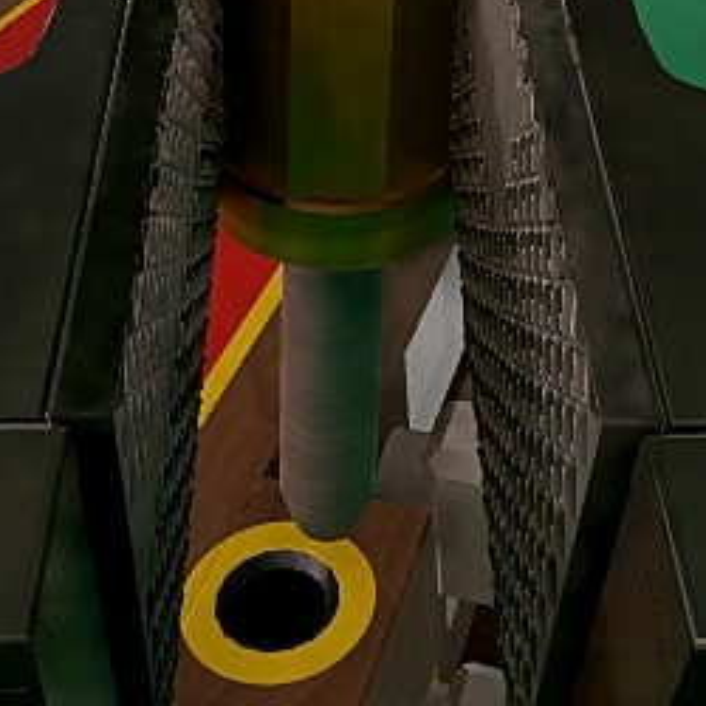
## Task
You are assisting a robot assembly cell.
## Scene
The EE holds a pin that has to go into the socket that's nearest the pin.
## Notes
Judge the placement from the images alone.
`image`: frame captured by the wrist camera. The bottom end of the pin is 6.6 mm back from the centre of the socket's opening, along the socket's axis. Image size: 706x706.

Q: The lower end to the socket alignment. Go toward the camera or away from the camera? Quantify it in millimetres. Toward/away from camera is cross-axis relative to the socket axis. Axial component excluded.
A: away, 0.5 mm

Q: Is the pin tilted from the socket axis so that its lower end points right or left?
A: left

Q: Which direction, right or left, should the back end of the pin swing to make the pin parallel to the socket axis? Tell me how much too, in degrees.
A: left, 5°
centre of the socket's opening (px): [277, 597]
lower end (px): [327, 519]
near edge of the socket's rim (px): [281, 644]
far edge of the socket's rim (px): [274, 554]
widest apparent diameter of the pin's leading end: 78 px
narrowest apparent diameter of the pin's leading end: 60 px
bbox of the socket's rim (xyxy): [223, 554, 332, 644]
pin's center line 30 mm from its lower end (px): [337, 107]
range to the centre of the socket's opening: 9.5 cm
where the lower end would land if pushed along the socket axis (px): [334, 595]
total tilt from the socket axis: 5°
